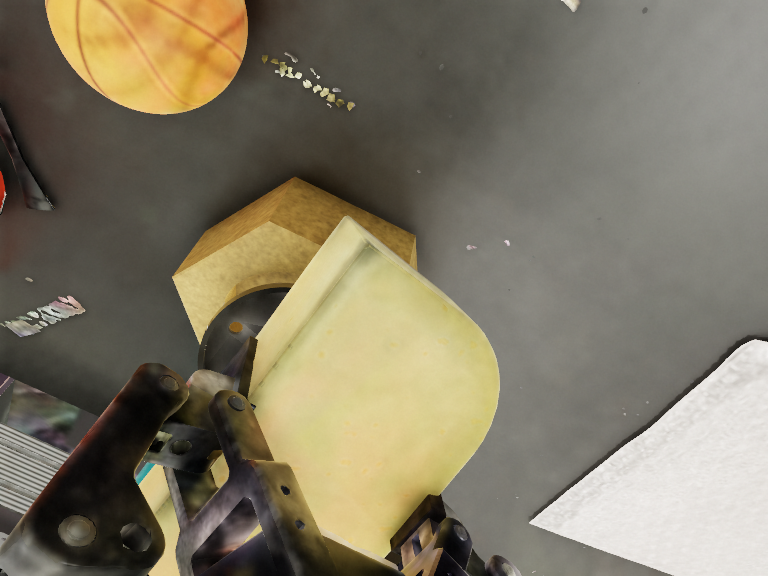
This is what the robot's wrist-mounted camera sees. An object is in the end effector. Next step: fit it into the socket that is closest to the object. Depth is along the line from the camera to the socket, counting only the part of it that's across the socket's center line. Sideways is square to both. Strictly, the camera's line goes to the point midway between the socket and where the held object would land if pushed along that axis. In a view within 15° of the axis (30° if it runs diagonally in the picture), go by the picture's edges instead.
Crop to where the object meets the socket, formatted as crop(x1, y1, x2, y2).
crop(20, 116, 480, 576)
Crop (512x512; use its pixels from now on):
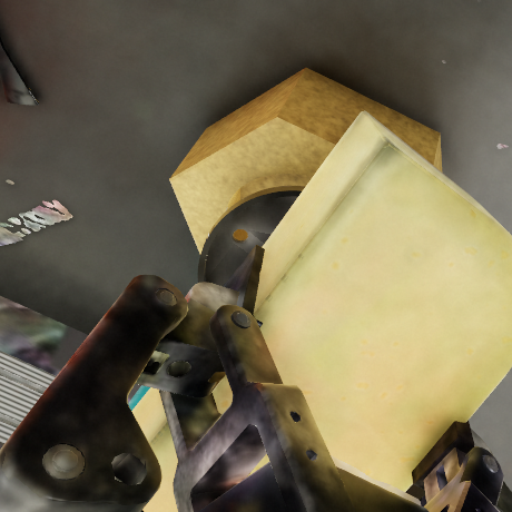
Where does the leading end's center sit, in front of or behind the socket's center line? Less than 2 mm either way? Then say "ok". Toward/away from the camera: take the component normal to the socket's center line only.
in front
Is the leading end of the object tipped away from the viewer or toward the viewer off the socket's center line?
away
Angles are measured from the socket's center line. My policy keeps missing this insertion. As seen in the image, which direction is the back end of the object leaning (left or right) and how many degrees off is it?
Right, 9 degrees
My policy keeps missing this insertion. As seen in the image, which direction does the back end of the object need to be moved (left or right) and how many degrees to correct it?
Left, 9 degrees
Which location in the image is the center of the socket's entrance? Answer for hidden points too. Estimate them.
(307, 241)
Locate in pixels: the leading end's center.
(292, 269)
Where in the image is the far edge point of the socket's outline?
(287, 290)
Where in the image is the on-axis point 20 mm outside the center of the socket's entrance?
(293, 277)
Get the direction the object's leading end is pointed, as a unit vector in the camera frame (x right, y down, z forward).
[-0.17, -0.31, 0.93]
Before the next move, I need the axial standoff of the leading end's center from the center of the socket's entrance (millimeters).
18.7
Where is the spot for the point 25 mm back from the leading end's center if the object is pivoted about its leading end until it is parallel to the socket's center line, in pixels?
(272, 319)
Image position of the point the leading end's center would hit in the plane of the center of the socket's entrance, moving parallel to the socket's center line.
(306, 236)
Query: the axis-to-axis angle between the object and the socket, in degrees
28
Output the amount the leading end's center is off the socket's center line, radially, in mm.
3.1
